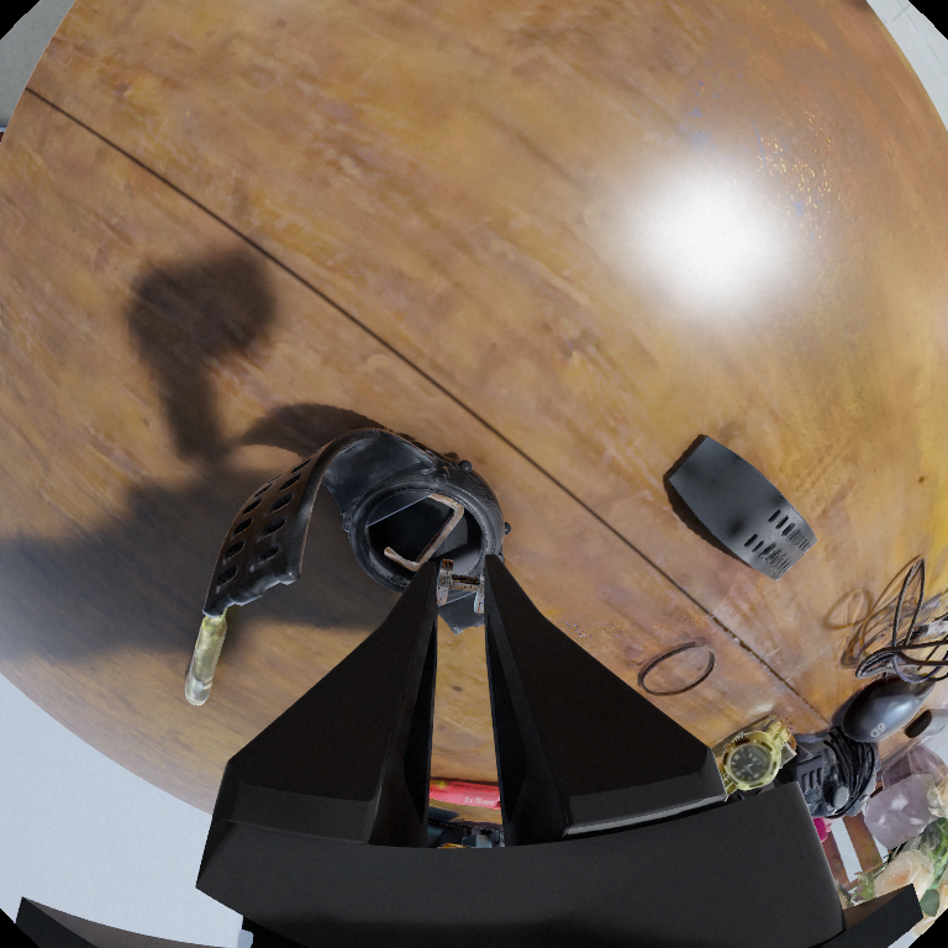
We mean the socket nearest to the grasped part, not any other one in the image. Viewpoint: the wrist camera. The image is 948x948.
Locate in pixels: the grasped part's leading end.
[463, 583]

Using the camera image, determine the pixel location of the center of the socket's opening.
[422, 544]

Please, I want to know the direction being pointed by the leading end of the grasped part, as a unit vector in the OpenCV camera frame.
[-0.03, -0.35, 0.94]

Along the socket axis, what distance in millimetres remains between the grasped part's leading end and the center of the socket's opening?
17 mm

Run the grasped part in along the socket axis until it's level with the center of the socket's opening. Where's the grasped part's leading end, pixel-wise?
[465, 544]

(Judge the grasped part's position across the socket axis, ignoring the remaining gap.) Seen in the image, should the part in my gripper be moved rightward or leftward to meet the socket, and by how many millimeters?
Leftward, 12 mm

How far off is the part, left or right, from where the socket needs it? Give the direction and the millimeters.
12 mm right

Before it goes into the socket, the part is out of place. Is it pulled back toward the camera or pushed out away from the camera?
Pulled back

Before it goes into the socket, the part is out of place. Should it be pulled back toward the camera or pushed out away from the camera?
Pushed out

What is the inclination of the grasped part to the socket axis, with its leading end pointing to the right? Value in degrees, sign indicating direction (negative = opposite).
-1

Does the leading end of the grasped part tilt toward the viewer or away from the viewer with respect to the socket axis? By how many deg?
Away, 7°
